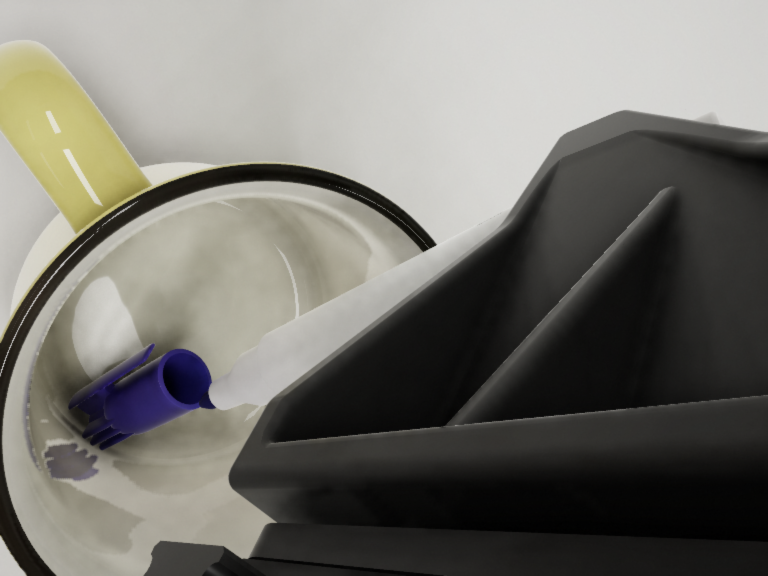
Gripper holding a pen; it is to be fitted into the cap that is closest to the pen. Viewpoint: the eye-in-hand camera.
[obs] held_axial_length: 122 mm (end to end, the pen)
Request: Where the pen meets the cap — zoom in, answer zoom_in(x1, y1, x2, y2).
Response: zoom_in(80, 346, 310, 576)
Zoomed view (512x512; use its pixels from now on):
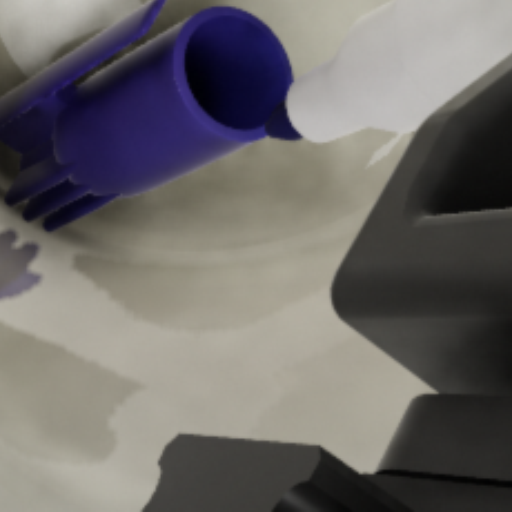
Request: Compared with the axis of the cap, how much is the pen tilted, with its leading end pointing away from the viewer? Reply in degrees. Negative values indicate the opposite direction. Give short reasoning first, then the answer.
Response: If it were straight, the pen would be seen about 40° from end-on
It's seen about 41° from end-on
Its rear end leans 41 - 40 = 1° away from the viewer, so its leading end points toward the viewer
=> -1
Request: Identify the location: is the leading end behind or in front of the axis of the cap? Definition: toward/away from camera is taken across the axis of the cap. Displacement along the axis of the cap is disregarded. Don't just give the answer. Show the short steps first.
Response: Leading end at (269, 130), cap at (236, 72)
Gap along the axis ≈ 6.7 mm
Pushed straight in, it lands at (231, 149)
Its miss has a component of 39.2 px toward the viewer
Scale that way ≈ 7.47 px/mm
Offset = 39.2 / 7.47 = 5.2 mm
=> In front
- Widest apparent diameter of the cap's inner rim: 119 px
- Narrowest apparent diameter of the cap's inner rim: 95 px
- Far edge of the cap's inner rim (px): (278, 51)
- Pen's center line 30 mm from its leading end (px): (465, 36)
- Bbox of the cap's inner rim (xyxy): [184, 15, 285, 130]
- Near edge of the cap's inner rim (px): (191, 93)
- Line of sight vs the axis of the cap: 40°
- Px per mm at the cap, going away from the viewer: 7.3
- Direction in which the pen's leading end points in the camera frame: [-0.76, 0.38, 0.53]
